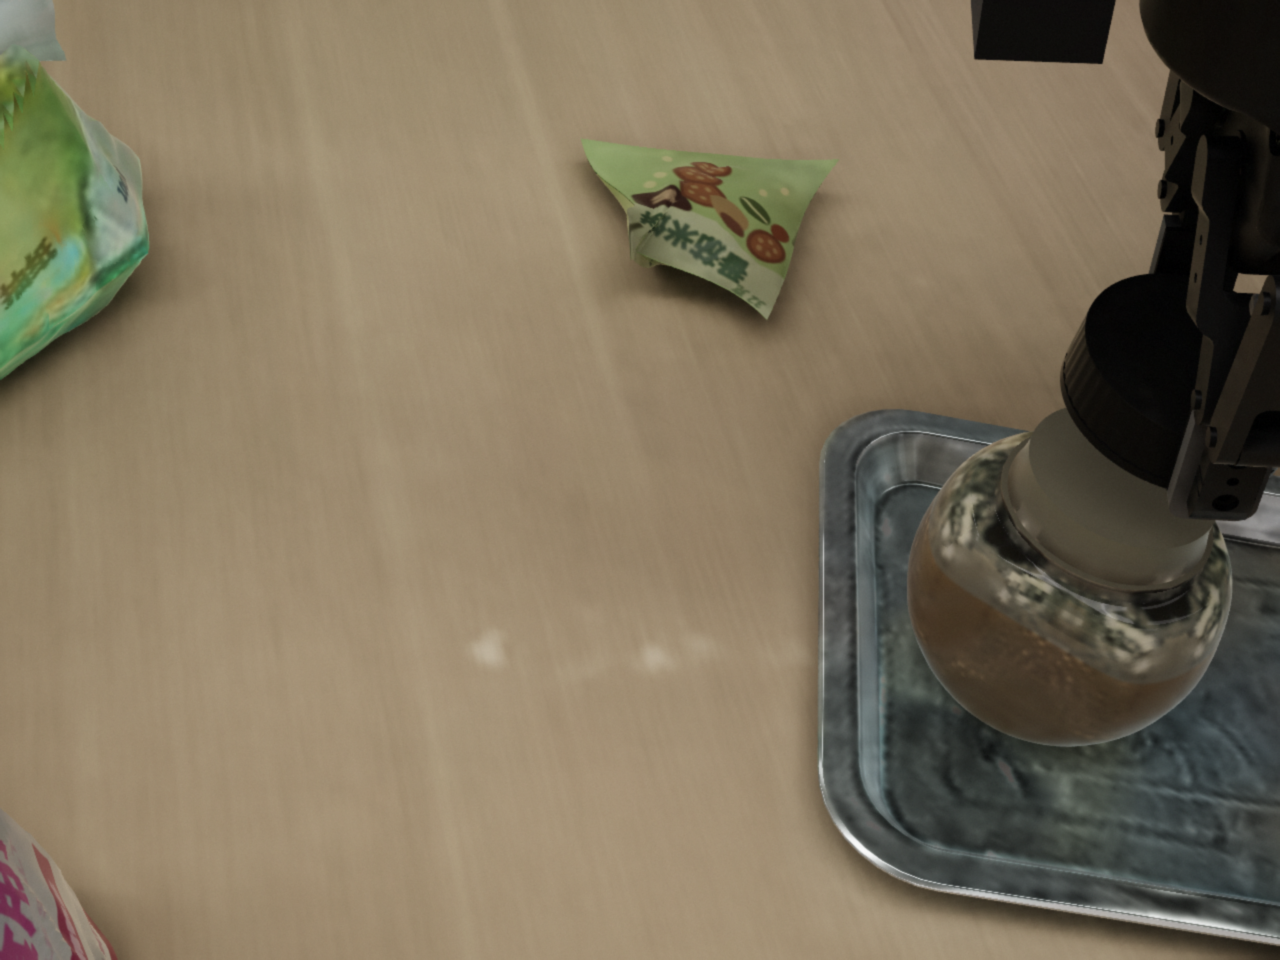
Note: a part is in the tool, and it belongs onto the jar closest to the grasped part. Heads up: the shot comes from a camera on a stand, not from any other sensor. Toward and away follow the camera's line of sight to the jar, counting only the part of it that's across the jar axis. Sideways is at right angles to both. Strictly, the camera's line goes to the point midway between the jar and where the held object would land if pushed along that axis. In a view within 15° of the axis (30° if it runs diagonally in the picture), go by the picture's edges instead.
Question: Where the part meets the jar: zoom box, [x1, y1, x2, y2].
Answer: [900, 250, 1280, 630]
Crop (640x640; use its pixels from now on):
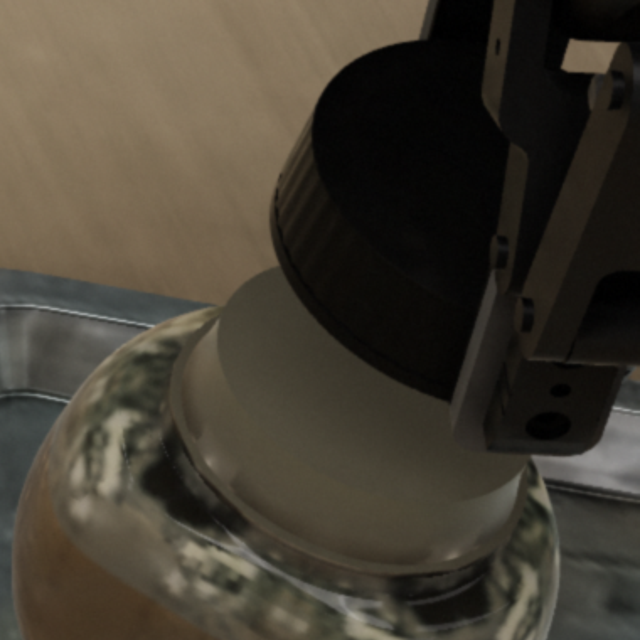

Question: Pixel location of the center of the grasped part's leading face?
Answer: (460, 262)

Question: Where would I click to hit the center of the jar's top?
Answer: (377, 377)

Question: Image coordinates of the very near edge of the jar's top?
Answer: (323, 476)

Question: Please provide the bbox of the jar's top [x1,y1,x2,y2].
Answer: [216, 260, 538, 501]

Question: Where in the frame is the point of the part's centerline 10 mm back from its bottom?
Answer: (484, 219)

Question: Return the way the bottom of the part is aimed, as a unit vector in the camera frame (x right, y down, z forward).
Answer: [-0.16, 0.64, 0.75]

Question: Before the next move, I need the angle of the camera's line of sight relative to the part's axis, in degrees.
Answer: 49

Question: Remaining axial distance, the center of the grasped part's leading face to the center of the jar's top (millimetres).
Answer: 26.1 mm

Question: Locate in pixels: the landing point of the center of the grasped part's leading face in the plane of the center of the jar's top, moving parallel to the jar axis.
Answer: (400, 372)

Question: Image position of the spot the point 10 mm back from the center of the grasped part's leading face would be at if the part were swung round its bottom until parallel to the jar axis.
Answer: (484, 217)

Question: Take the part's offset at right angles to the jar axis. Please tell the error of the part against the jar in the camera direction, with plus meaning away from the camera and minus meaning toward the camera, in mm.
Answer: +3.6 mm

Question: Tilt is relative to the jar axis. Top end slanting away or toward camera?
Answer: toward

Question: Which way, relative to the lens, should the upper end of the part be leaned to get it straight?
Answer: Away from the lens

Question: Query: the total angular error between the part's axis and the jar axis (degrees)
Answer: 3
